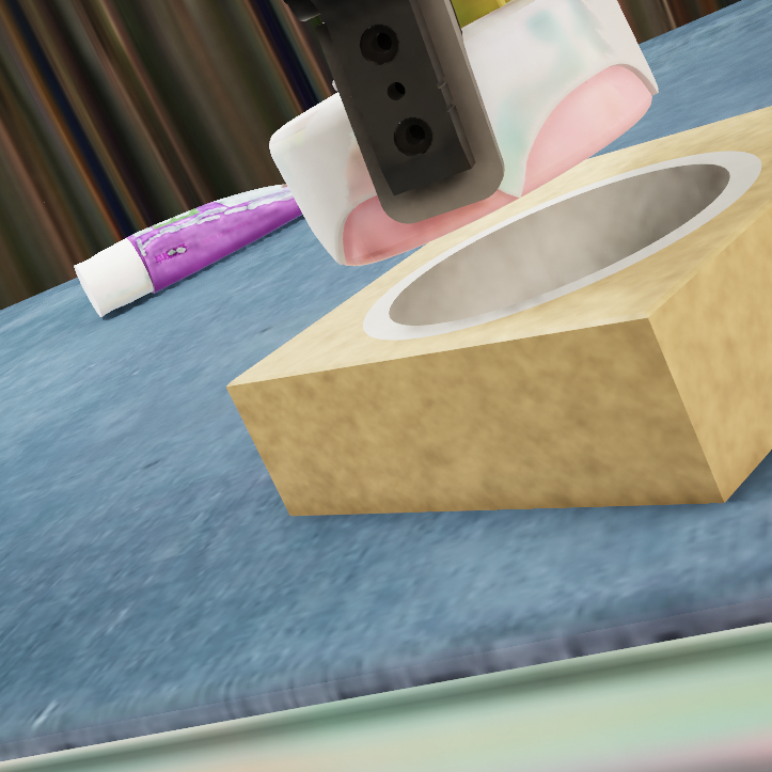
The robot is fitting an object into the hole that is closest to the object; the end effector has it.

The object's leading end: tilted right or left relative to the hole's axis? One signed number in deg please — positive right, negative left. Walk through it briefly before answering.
Leading end at (492, 185)
10 mm back along its center line: (469, 140)
If it were straight, that would be at (472, 139)
The difference has a component of 3.5 px left
At about 5.24 px/mm, that's 3.5 / 5.24 = 0.7 mm
Its top leans asin(0.7 / 10) = 4° that way, so its leading end points right
=> 4
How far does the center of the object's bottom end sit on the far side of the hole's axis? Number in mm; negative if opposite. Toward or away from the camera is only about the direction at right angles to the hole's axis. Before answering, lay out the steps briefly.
Leading end at (492, 185), hole at (551, 242)
Gap along the axis ≈ 16.6 mm
Pushed straight in, it lands at (524, 260)
Its miss has a component of 5.9 px closer to the camera
Scale that way ≈ 1.11 px/mm
Offset = 5.9 / 1.11 = 5.3 mm
=> -5.3
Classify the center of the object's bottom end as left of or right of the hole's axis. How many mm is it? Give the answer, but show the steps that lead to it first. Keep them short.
Leading end at (492, 185), hole at (551, 242)
Gap along the axis ≈ 16.6 mm
Pushed straight in, it lands at (524, 260)
Its miss has a component of 31.4 px left
Scale that way ≈ 5.11 px/mm
Offset = 31.4 / 5.11 = 6.1 mm
=> 6.1 mm left
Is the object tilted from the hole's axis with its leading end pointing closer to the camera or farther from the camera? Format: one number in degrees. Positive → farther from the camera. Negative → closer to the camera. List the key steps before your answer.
Leading end at (492, 185)
10 mm back along its center line: (469, 140)
If it were straight, that would be at (472, 139)
The difference has a component of 0.2 px farther from the camera
At about 0.67 px/mm, that's 0.2 / 0.67 = 0.3 mm
Its top leans asin(0.3 / 10) = 2° that way, so its leading end points closer to the camera
=> -2
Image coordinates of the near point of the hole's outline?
(571, 282)
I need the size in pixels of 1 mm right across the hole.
5.1
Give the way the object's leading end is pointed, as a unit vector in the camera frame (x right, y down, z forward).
[0.49, 0.86, 0.17]
